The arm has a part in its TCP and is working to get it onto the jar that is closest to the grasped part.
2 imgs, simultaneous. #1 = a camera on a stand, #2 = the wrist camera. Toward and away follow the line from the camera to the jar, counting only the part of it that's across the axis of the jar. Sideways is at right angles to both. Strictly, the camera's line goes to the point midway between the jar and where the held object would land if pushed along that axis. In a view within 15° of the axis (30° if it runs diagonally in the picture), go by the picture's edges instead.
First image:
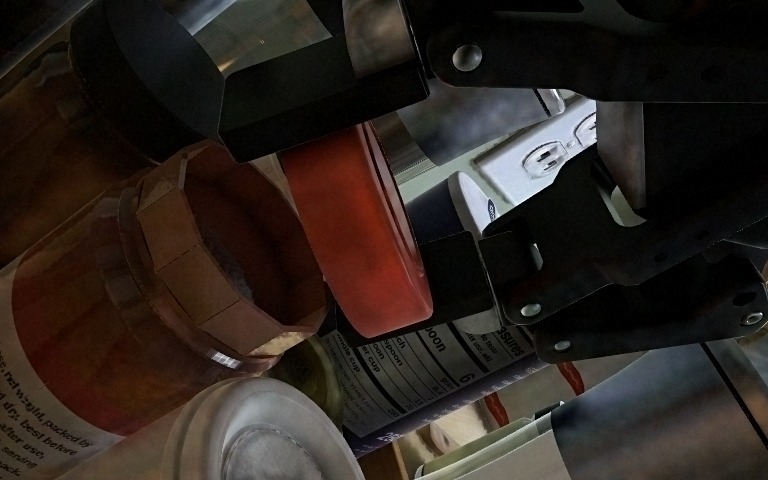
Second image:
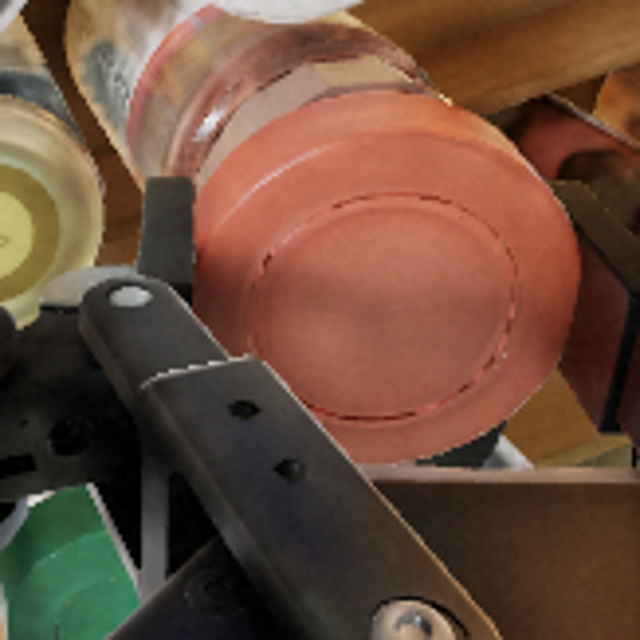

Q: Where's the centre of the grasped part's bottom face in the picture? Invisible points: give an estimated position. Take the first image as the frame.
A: (328, 217)
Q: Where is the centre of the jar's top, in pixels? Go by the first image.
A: (262, 234)
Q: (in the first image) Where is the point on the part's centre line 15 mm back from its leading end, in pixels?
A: (392, 193)
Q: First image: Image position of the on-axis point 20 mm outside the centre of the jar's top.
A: (335, 186)
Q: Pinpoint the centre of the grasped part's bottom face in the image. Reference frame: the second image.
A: (362, 263)
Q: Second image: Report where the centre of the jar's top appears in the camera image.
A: (353, 221)
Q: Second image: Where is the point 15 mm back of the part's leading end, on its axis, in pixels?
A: (381, 317)
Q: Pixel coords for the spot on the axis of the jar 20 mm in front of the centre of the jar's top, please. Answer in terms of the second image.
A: (410, 282)
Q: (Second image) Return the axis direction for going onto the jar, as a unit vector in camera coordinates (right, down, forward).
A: [-0.27, -0.46, 0.85]
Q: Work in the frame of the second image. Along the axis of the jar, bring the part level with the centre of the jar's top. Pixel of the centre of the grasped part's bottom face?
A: (325, 221)
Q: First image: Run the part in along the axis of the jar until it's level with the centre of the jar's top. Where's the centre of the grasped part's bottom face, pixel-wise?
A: (277, 249)
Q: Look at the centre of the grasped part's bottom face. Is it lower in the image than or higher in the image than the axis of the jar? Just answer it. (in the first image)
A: Lower
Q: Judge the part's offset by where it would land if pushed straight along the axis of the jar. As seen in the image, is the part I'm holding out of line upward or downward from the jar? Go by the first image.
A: downward
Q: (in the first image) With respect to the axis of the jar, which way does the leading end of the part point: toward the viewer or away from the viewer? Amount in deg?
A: Toward, 9°
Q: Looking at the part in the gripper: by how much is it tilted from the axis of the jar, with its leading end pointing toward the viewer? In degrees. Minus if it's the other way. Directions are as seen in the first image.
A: 9
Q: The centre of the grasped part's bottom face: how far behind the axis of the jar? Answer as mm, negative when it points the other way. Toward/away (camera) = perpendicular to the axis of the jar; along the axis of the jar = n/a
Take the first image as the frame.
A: 2.3
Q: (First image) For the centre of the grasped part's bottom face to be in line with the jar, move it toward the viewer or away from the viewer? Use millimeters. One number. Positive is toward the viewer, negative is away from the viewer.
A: 2.3
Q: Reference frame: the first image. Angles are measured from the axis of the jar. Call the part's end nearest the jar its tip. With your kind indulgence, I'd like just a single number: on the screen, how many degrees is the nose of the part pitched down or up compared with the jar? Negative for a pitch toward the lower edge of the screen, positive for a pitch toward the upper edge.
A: +12°
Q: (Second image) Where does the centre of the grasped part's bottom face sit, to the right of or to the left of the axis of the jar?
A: Left
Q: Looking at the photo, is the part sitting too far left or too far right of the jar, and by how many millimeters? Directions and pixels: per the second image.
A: Too far left, 3.3 mm
